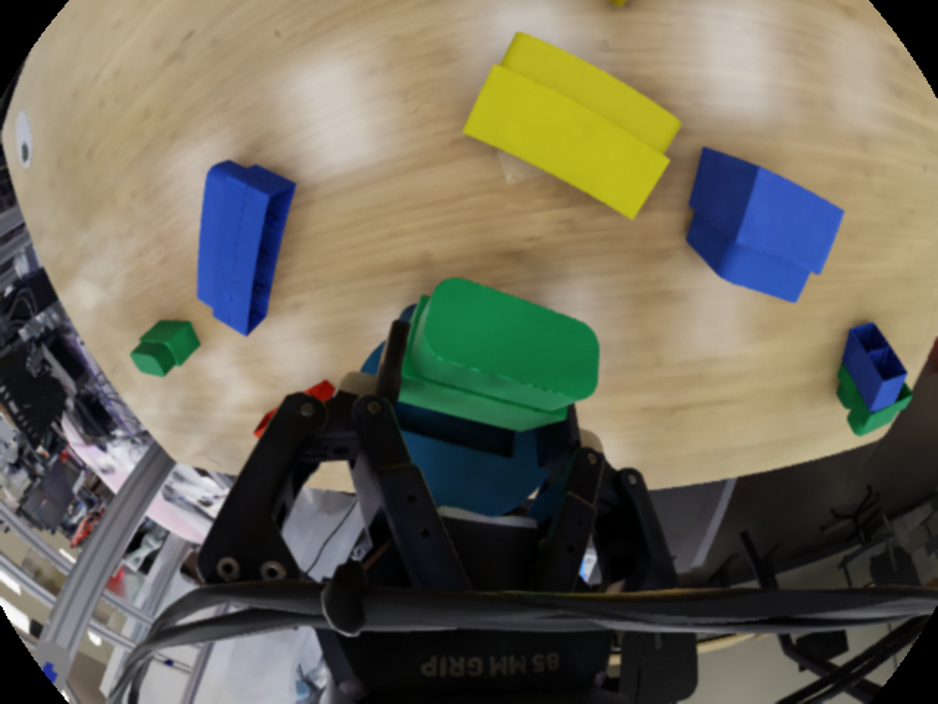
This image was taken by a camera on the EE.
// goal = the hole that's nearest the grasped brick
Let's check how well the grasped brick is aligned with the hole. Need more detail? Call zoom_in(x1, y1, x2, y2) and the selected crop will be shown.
zoom_in(330, 230, 570, 470)
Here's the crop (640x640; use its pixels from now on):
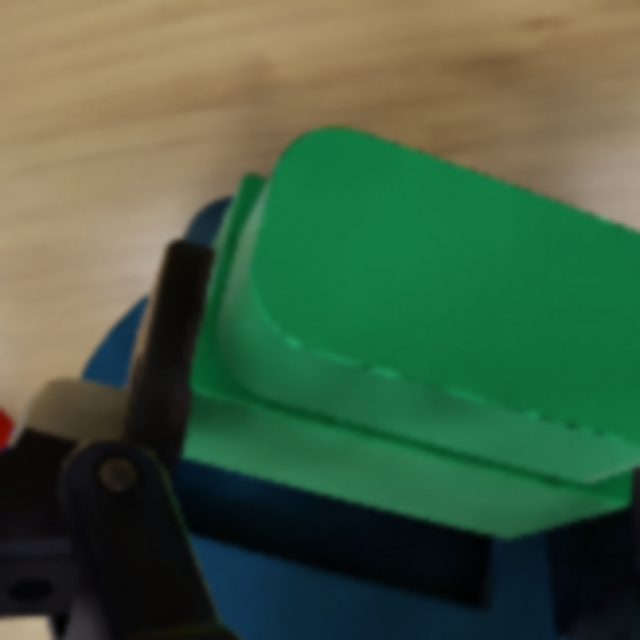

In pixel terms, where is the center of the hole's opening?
(341, 485)

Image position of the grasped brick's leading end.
(357, 408)

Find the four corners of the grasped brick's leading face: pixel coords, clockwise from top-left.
(199, 271), (534, 372), (511, 540), (153, 449)

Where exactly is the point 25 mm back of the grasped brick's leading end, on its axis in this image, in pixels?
(410, 368)

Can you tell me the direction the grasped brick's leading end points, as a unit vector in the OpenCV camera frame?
[-0.32, 0.31, 0.90]

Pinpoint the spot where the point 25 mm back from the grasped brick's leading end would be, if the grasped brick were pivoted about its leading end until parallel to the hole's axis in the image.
(376, 347)

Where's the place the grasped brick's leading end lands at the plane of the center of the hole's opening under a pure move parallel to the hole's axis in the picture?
(343, 457)

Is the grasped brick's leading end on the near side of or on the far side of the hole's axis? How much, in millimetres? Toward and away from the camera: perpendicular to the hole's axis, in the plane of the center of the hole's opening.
5.4 mm to the far side

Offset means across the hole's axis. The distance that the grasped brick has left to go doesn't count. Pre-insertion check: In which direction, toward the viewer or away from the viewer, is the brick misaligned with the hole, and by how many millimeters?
Away from the viewer, 5.4 mm

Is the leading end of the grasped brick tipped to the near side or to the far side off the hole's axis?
far side

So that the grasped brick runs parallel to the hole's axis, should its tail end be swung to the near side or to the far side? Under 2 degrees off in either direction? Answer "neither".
far side

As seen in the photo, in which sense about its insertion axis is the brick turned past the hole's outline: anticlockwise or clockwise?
anticlockwise

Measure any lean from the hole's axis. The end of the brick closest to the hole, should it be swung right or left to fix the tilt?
It should be swung right.

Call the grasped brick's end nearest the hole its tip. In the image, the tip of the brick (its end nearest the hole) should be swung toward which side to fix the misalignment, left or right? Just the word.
right
